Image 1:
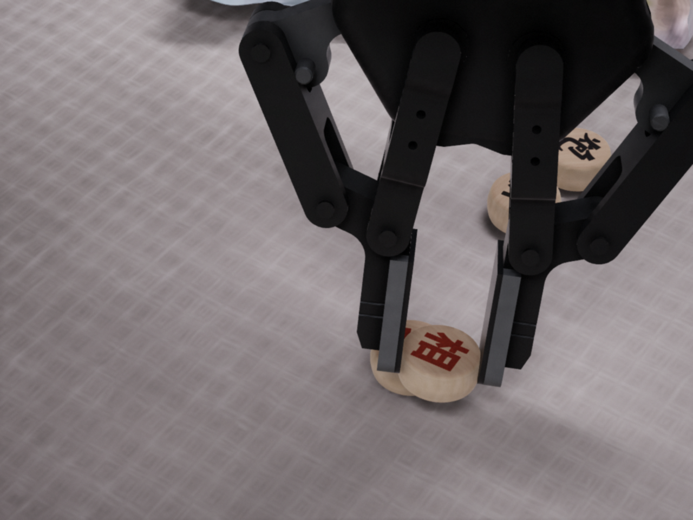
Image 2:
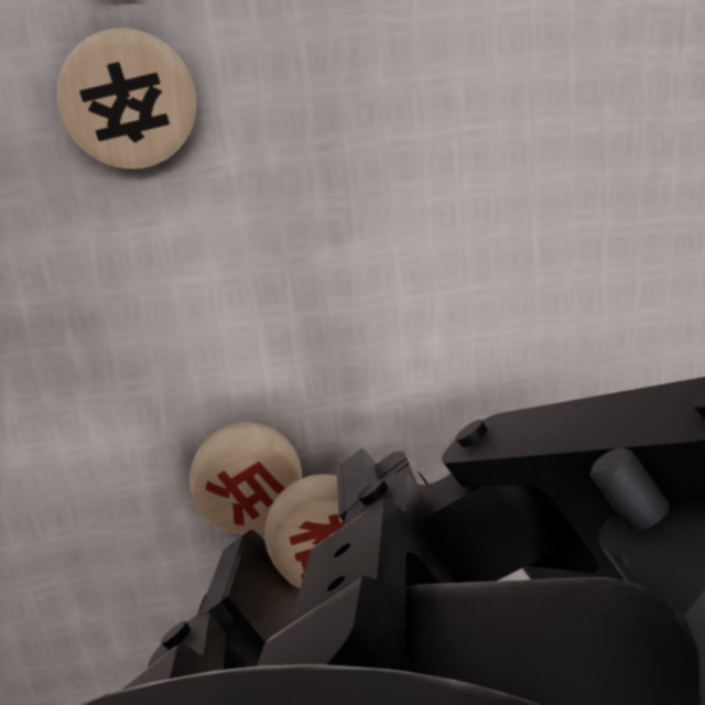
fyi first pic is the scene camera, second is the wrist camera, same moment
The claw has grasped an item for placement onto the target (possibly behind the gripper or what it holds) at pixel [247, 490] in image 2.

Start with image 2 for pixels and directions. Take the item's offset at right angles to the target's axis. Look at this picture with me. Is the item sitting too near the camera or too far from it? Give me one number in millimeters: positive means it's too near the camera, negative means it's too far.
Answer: -8.5 mm

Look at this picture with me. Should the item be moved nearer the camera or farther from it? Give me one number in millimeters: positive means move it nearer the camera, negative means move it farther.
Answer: +8.5 mm

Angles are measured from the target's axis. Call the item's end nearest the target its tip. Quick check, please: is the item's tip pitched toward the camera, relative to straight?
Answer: No

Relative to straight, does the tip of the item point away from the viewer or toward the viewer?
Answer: away

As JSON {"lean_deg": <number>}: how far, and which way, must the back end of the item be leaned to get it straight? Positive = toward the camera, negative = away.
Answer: {"lean_deg": -4}

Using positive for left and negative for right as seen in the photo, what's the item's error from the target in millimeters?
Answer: -14.8 mm

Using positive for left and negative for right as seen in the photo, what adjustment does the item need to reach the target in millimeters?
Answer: +14.8 mm

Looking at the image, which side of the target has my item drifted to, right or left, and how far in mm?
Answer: Right, 14.8 mm
